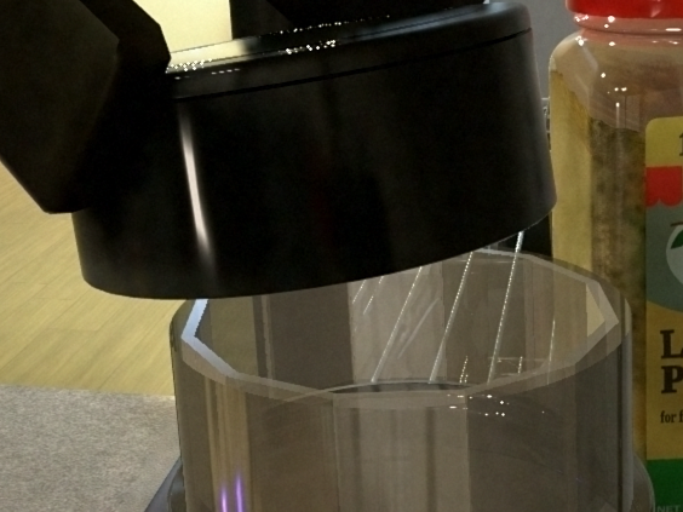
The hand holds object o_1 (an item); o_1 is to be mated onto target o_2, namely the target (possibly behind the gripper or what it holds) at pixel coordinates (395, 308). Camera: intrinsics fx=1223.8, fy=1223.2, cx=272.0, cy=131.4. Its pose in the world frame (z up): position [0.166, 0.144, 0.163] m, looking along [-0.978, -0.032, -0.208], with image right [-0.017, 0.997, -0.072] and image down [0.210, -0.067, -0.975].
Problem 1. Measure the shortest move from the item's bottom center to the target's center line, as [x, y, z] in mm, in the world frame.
[5.3, 8.1, 0.0]
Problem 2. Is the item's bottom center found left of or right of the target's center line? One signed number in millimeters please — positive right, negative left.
-8
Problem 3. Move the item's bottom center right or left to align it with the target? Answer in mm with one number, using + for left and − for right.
-8
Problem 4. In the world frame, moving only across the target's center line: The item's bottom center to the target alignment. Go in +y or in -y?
+y
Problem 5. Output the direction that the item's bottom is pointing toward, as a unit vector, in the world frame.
[0.09, 0.10, -0.99]
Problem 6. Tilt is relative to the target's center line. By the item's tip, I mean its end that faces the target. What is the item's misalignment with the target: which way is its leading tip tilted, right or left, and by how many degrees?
Right, 6 degrees
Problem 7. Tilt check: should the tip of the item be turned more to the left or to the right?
left
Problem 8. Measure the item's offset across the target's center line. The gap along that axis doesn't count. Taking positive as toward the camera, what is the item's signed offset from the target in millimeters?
-5 mm
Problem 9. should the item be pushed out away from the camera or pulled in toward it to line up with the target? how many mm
pulled in toward the camera, 5 mm
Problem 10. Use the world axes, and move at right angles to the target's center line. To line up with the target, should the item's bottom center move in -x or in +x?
+x
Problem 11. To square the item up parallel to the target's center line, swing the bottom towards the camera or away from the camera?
away
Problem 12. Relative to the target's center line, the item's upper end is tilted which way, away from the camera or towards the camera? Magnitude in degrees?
away, 5°
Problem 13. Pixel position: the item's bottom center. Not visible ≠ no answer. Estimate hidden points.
x=317, y=230
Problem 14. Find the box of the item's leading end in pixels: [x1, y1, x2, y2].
[82, 177, 556, 300]
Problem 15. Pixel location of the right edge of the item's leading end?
x=554, y=193
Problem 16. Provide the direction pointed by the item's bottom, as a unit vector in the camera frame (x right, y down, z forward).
[0.17, 0.98, 0.12]
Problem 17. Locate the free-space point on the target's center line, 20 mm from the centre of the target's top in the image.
x=386, y=134
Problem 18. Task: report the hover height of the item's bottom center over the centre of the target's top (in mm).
8 mm
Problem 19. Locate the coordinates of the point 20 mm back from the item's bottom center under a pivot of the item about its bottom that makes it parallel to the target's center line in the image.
x=306, y=58
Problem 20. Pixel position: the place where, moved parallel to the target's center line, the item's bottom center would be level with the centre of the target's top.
x=322, y=297
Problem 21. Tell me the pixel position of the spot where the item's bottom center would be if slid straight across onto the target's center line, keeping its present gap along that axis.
x=391, y=239
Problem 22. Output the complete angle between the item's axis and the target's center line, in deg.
8°
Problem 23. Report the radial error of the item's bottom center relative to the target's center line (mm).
10 mm
